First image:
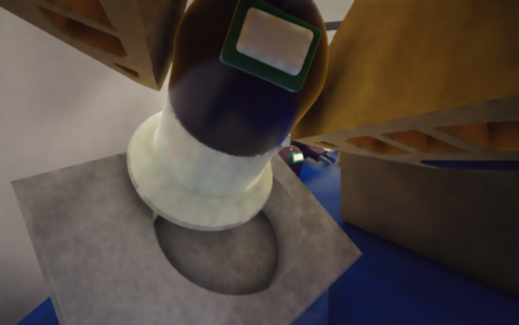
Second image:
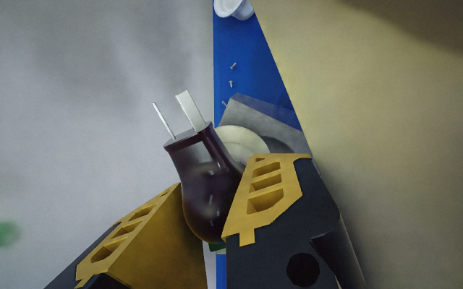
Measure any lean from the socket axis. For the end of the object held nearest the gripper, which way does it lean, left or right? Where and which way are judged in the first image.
right
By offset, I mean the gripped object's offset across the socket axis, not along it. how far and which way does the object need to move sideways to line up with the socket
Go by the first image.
15 mm right
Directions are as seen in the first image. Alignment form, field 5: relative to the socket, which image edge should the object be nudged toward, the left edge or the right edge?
Right edge
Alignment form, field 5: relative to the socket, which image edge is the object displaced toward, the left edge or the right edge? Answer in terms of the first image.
Left edge
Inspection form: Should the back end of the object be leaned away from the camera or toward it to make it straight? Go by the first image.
The back end should be leaned 4° away from the camera.
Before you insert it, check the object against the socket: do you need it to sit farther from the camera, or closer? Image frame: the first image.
Closer
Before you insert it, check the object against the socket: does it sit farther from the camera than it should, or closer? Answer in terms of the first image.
Farther
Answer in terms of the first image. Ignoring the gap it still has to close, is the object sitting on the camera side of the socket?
No
